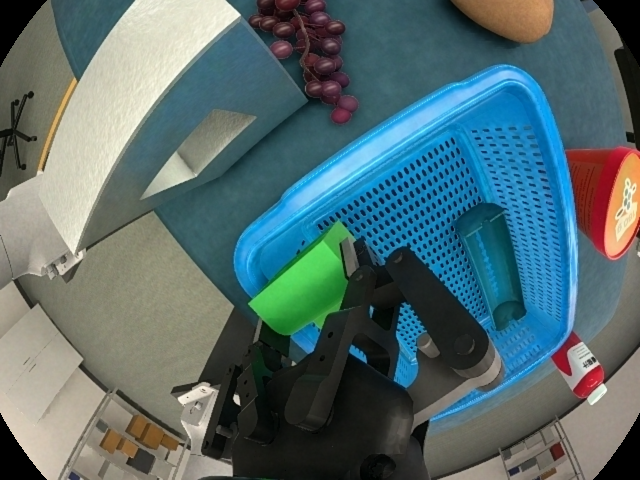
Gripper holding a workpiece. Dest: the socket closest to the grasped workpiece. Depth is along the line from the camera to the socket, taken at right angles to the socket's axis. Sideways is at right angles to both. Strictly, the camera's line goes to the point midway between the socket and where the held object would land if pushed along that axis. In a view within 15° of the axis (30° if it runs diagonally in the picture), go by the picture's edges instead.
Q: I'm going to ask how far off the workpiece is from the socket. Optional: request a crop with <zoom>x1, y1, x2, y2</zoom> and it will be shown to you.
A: <zoom>50, 40, 390, 380</zoom>
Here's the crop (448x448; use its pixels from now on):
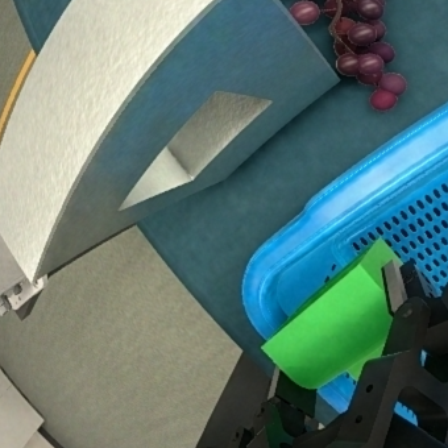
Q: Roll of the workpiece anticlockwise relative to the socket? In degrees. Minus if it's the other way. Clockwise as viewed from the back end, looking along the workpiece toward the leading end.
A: 0.3
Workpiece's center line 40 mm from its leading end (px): (378, 344)
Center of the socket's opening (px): (200, 147)
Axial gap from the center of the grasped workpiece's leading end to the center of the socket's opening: 88.7 mm
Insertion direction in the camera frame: [-0.60, -0.74, -0.29]
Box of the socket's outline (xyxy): [116, 90, 274, 212]
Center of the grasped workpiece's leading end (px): (325, 286)
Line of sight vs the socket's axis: 74.4°
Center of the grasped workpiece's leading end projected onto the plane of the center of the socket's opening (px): (209, 148)
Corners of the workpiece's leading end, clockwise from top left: (305, 300), (380, 236), (359, 263), (259, 347)
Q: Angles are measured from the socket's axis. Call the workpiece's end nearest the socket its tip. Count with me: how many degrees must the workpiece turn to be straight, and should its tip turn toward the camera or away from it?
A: 13.9 degrees, toward the camera.
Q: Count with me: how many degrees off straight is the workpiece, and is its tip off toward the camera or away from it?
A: 13.9 degrees, away from the camera.
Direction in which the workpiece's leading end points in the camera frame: [-0.66, -0.75, -0.06]
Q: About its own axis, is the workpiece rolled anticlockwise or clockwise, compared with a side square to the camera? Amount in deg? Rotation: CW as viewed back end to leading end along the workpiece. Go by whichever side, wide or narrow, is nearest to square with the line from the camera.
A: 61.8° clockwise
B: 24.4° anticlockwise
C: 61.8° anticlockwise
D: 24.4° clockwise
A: B
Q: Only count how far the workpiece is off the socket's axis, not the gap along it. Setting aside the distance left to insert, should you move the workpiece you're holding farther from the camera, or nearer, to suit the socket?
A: Nearer
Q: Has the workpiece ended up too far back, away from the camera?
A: Yes
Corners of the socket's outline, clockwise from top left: (216, 90), (274, 101), (192, 180), (116, 212)
